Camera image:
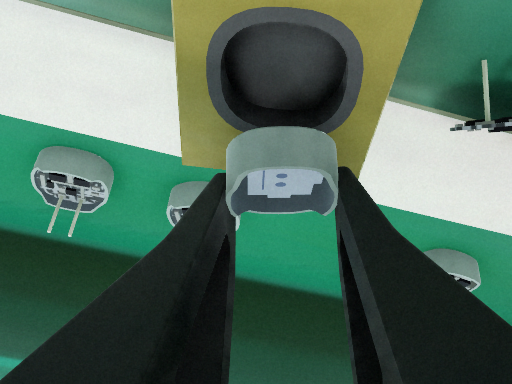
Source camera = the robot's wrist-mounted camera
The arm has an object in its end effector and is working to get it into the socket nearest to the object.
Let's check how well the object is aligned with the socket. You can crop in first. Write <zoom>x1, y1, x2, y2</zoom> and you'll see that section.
<zoom>140, 0, 420, 280</zoom>
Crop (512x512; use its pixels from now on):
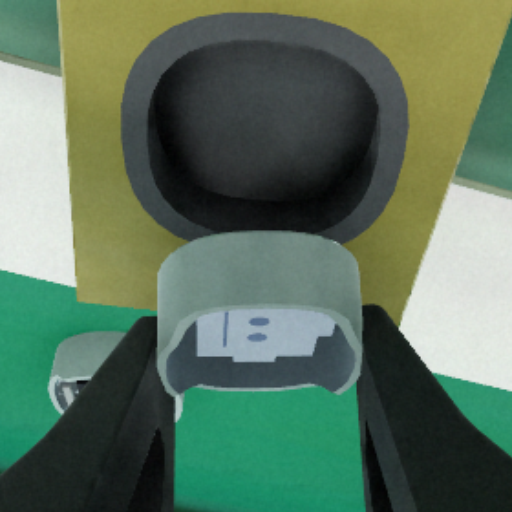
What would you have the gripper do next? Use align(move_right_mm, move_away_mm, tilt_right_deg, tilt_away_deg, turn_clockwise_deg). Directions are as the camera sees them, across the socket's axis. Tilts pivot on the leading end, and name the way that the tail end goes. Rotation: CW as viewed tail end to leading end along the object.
align(-0.8, -11.3, -6, -14, 0)
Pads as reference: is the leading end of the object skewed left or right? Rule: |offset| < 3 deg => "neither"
neither
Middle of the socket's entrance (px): [261, 149]
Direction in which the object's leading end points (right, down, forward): [-0.01, -0.93, 0.37]
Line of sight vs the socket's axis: 43 deg
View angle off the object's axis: 64 deg
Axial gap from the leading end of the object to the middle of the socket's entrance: 12 mm
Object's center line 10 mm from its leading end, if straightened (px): [251, 346]
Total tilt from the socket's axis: 15 deg
